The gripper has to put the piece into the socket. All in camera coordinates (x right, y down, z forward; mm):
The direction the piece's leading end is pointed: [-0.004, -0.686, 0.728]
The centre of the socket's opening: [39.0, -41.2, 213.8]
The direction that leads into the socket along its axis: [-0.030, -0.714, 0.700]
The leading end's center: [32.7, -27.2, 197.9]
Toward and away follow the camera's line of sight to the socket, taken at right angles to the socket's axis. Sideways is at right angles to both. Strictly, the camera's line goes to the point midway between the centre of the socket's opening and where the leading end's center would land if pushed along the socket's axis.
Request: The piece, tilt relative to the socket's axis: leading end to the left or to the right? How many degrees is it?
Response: 1 degree right
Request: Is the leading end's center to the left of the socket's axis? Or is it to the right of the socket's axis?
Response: Left
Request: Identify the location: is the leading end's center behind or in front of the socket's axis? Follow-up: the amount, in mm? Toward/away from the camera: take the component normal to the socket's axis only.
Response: 3.8 mm in front
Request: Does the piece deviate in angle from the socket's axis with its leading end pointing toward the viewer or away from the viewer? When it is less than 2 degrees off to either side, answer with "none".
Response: Away
